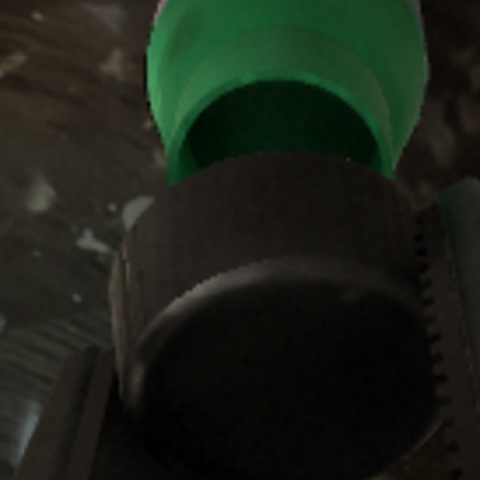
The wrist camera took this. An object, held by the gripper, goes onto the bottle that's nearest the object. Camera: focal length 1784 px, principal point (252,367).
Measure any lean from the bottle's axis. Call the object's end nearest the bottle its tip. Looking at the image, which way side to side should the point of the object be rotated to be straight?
Right
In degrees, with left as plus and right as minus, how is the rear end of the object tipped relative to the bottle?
-9°
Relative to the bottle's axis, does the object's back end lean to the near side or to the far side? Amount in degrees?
16 degrees to the far side
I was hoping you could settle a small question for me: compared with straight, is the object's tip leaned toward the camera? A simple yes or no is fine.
Yes
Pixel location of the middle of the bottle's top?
(279,178)
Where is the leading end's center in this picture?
(273,280)
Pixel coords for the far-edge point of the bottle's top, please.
(273,282)
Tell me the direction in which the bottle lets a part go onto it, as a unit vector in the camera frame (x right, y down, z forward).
[0.04, -0.47, 0.88]
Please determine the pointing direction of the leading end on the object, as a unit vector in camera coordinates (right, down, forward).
[-0.11, -0.69, 0.71]
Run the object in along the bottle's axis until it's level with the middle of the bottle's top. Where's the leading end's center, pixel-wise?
(280,177)
